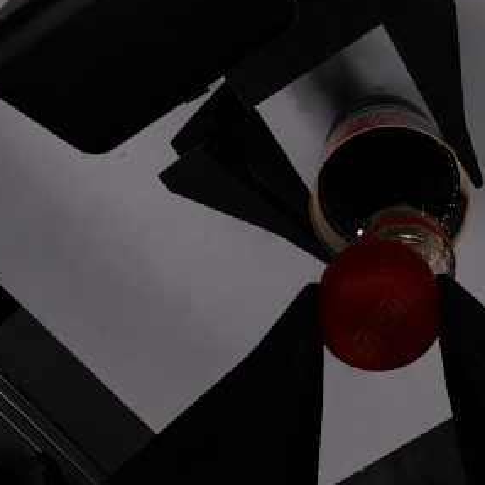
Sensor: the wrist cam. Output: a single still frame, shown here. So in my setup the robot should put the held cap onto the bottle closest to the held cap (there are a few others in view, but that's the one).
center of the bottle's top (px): (407, 293)
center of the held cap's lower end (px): (378, 290)
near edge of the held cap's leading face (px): (370, 238)
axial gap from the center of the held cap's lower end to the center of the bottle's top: 1 mm
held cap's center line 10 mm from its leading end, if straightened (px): (379, 315)
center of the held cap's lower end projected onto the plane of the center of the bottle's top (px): (377, 287)
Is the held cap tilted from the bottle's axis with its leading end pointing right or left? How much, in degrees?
0°
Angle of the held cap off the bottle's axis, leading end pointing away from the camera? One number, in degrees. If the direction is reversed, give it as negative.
-2
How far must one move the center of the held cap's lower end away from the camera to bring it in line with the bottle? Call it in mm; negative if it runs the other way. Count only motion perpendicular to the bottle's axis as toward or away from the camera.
3
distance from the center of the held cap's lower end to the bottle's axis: 8 mm
